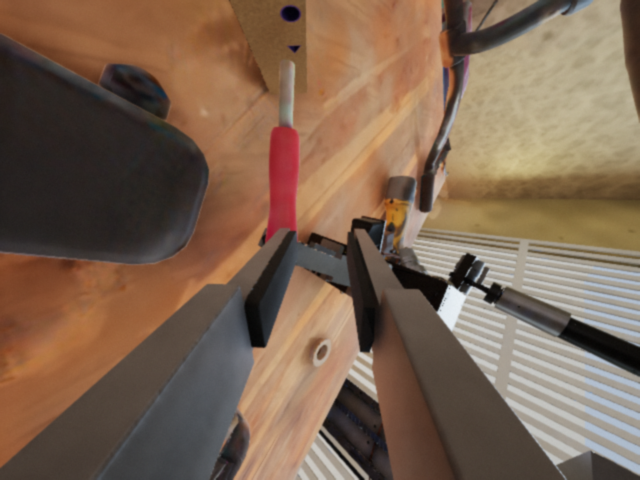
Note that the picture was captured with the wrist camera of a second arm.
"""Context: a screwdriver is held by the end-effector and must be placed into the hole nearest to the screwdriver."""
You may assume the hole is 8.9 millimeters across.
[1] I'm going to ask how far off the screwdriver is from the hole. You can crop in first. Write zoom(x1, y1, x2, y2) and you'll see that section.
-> zoom(190, 0, 380, 190)
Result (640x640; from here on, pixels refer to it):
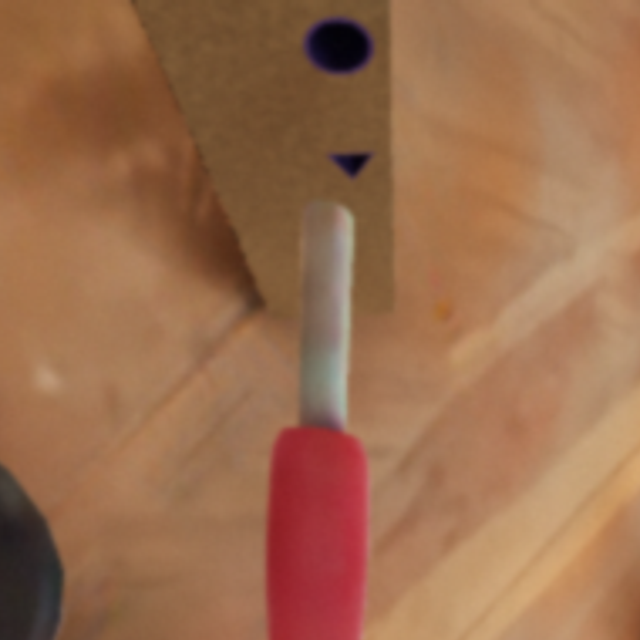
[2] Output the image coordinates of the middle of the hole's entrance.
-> (339, 47)
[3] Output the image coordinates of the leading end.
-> (327, 214)
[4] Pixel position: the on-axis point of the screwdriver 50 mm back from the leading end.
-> (317, 558)
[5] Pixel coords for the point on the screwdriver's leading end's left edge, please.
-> (302, 210)
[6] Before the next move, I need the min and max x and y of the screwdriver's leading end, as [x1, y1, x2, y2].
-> [302, 198, 353, 229]
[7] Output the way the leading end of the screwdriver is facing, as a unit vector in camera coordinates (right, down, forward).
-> [0.08, -0.96, -0.27]
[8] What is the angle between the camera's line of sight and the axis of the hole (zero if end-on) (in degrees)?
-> 58 degrees
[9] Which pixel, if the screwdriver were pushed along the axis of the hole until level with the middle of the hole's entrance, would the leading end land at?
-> (313, 44)
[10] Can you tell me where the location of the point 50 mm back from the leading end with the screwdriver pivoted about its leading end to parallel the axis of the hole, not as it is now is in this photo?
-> (358, 559)
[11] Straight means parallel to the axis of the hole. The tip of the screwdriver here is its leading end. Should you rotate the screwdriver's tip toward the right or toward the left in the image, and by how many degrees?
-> Toward the left, 8°
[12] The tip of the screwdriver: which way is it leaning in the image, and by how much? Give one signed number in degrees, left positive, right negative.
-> -8°
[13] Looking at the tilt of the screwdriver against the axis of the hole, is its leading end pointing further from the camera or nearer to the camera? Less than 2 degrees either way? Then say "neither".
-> neither
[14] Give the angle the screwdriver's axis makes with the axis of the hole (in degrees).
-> 8 degrees
